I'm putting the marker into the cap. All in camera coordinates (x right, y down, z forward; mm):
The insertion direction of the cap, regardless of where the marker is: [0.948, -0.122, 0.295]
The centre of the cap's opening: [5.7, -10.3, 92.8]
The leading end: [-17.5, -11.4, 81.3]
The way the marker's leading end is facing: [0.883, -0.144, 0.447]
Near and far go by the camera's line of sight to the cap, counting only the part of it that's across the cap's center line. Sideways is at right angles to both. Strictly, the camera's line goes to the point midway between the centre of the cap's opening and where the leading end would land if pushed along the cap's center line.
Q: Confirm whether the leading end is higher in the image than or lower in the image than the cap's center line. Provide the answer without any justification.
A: higher

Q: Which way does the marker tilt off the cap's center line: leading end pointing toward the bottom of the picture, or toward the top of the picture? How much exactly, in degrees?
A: 0°

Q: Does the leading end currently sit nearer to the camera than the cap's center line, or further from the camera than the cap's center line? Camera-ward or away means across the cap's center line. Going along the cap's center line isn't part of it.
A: nearer

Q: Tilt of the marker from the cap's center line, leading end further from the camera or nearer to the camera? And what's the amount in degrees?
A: further, 10°
